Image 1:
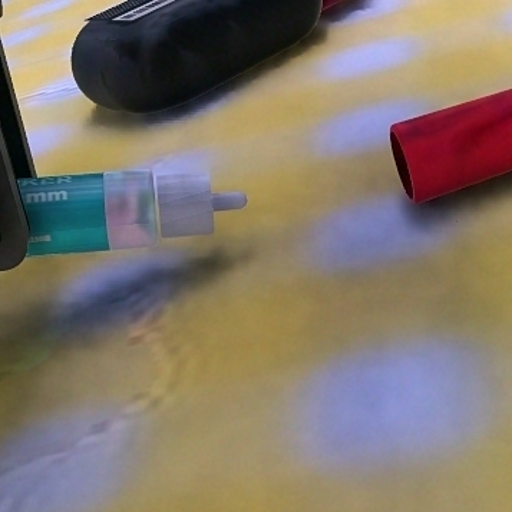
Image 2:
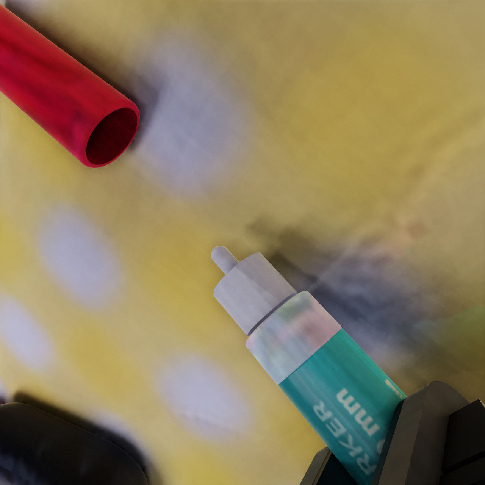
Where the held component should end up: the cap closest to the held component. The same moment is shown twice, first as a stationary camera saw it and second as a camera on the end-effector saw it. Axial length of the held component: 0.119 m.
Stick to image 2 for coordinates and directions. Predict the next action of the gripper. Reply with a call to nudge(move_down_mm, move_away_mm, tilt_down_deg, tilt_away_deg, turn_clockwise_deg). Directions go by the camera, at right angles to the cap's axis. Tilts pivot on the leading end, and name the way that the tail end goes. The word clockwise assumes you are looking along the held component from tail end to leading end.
nudge(-4.5, -1.8, -9, 11, 0)
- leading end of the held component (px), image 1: (247, 199)
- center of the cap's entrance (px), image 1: (402, 165)
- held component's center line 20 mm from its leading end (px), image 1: (145, 208)
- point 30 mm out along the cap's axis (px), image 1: (255, 212)
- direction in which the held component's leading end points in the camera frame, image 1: [0.99, -0.09, 0.12]
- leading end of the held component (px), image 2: (214, 248)
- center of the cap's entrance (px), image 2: (112, 136)
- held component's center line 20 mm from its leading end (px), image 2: (282, 324)
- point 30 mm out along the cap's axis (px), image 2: (225, 227)
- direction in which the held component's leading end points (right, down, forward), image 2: [-0.65, -0.70, 0.30]
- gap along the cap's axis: 31 mm
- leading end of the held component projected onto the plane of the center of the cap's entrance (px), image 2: (101, 156)
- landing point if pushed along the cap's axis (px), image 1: (394, 151)
